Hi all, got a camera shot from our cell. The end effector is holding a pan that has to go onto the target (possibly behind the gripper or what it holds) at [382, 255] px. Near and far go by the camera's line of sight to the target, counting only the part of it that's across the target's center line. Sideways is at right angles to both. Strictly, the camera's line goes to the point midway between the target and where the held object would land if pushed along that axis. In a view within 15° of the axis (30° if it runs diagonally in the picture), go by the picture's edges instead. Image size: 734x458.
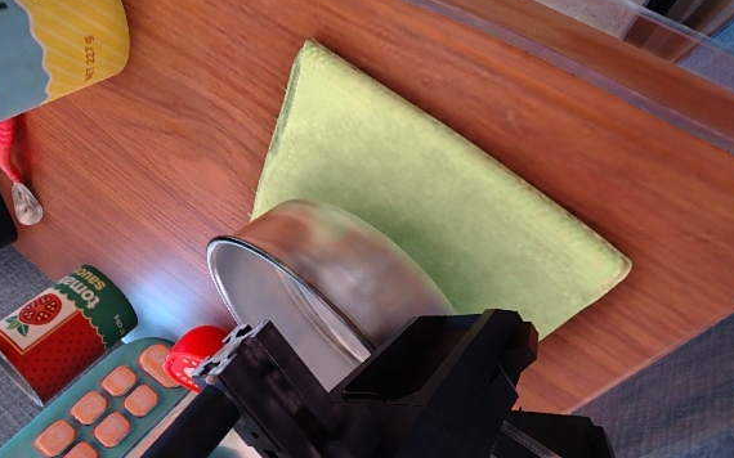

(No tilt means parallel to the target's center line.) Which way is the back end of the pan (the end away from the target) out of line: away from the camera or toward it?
Away from the camera

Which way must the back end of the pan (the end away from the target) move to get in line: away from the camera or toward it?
Toward it

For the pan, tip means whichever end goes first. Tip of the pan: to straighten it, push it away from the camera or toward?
Away

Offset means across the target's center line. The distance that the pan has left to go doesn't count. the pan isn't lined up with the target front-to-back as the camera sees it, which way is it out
back, away from the camera

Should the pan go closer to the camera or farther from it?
Closer

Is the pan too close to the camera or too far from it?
Too far

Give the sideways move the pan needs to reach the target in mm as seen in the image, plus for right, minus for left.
-5.9 mm

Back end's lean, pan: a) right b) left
b

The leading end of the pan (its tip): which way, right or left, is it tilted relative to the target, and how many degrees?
Right, 5°
